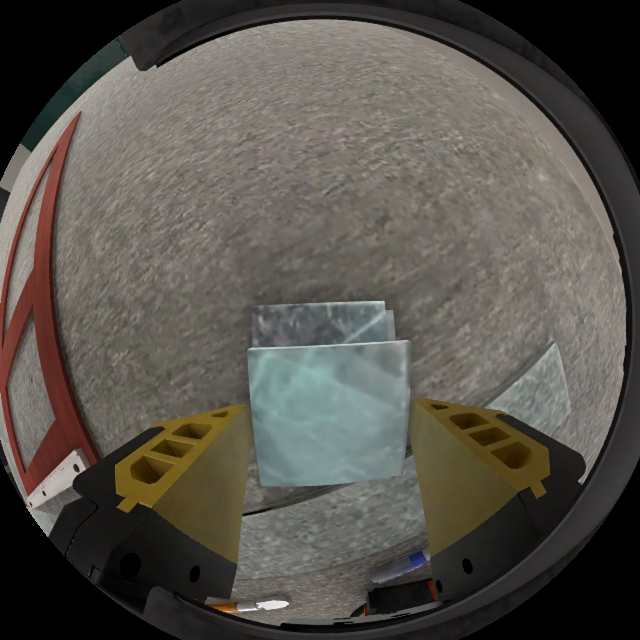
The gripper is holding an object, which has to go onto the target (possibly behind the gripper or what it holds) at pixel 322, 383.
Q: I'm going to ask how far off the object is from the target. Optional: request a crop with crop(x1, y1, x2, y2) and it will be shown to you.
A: crop(150, 220, 490, 560)
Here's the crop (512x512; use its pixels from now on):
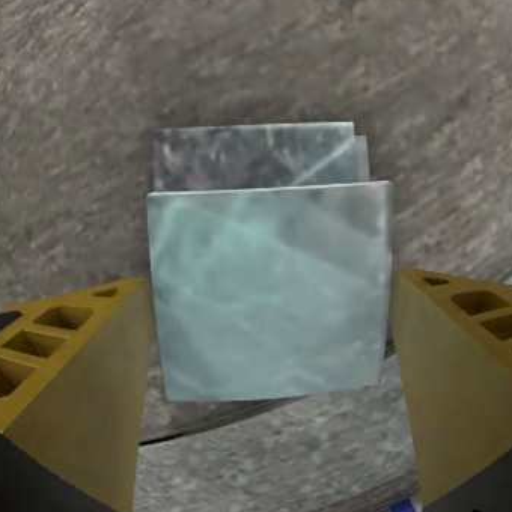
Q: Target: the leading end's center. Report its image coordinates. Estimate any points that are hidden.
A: (271, 302)
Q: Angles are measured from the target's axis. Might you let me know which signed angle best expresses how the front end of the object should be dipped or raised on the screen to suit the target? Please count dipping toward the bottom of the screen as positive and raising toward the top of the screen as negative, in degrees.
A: +7°
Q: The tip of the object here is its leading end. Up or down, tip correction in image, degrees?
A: Down 7°
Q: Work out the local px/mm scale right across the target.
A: 3.3
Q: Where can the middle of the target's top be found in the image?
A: (259, 246)
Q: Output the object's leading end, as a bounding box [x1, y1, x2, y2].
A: [148, 181, 385, 388]
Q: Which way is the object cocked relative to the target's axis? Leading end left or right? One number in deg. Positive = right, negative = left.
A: -2
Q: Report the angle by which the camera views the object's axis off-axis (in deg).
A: 24
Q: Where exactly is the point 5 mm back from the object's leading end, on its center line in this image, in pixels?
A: (271, 309)
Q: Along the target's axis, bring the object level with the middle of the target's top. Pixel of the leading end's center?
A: (271, 294)
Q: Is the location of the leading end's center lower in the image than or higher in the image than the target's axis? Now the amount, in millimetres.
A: 15.0 mm lower
